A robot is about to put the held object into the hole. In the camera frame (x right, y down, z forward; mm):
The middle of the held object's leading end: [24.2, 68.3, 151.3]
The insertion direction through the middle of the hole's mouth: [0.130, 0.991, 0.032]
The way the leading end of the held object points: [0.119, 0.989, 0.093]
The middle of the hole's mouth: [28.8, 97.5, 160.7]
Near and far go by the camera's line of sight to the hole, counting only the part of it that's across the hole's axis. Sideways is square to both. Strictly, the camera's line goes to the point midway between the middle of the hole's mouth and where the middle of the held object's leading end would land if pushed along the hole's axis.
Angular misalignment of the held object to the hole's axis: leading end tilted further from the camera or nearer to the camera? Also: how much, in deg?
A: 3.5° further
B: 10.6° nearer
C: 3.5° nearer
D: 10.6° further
A
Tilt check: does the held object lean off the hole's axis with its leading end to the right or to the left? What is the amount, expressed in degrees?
Left, 1.0°
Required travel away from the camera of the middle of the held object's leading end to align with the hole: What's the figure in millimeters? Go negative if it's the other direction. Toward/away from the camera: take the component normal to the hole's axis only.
8.5
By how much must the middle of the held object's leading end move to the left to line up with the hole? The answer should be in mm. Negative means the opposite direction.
0.2
